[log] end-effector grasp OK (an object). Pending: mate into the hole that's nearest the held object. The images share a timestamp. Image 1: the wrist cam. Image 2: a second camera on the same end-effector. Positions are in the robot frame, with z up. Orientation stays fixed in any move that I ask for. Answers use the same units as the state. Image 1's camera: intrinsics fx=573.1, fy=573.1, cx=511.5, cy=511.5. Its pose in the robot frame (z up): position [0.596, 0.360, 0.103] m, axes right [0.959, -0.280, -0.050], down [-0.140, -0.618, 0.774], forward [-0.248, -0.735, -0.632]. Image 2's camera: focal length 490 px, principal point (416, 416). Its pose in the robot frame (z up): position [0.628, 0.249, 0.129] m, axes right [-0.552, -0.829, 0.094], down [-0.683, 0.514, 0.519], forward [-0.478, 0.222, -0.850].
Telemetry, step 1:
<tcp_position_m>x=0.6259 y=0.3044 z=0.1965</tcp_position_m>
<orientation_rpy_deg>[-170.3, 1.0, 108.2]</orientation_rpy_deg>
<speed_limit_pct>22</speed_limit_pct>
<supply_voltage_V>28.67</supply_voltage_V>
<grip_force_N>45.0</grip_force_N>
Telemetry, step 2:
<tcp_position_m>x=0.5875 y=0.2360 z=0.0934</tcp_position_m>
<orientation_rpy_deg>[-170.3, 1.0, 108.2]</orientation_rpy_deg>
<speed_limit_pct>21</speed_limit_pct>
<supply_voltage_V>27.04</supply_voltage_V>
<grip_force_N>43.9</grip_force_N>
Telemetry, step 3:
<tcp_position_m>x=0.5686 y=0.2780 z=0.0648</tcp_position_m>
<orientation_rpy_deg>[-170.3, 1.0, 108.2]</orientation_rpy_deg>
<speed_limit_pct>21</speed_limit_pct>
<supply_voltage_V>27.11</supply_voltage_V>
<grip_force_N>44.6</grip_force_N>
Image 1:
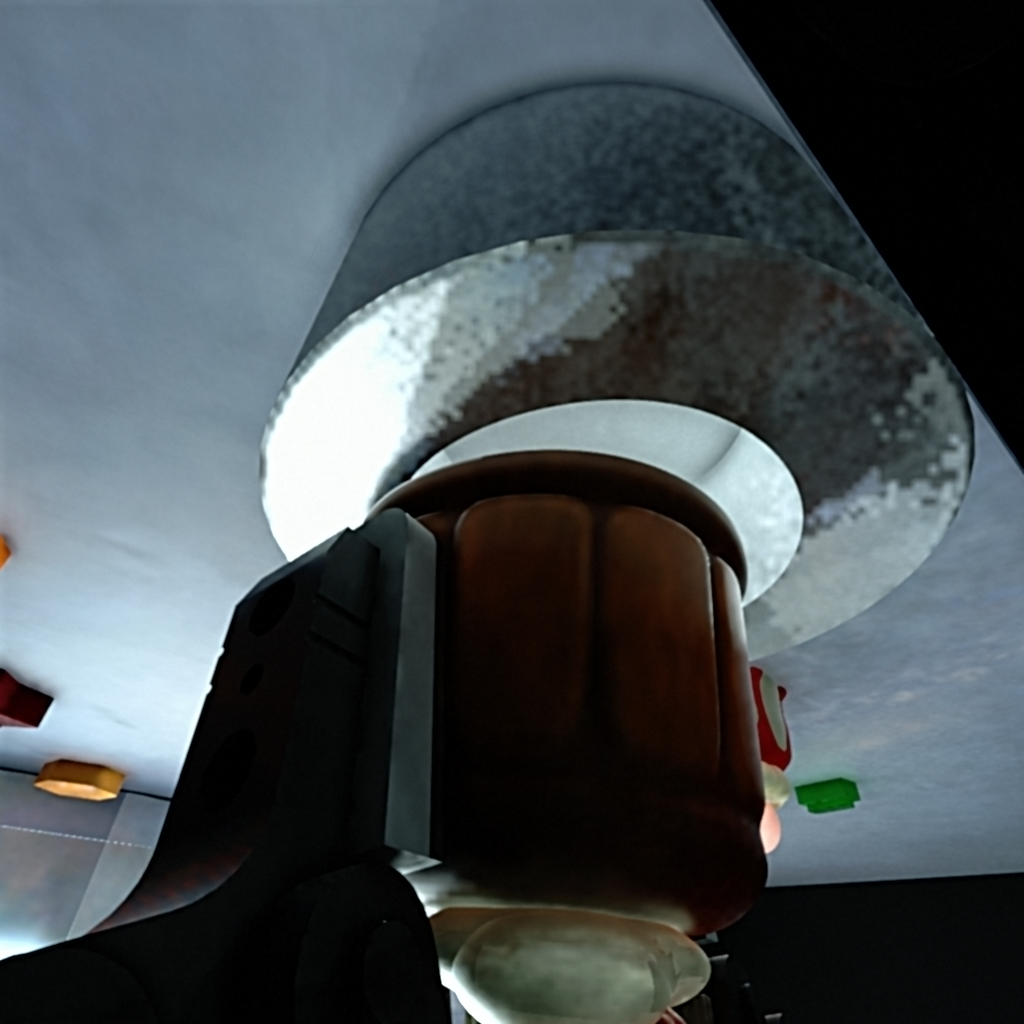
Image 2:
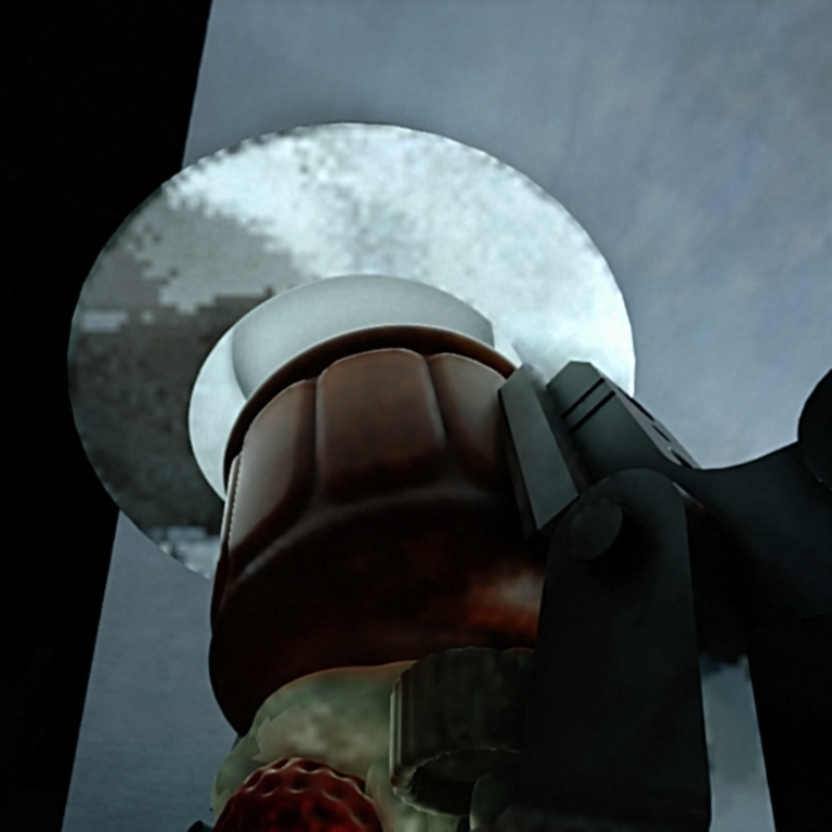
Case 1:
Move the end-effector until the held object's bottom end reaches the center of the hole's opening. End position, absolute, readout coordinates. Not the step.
x=0.5763 y=0.2788 z=0.0626

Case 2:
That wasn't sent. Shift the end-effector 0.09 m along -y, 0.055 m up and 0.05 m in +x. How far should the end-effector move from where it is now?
x=0.0500 y=-0.0900 z=0.0550

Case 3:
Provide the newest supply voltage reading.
27.11 V

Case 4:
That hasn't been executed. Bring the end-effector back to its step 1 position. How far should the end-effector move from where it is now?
x=0.0573 y=0.0264 z=0.1317
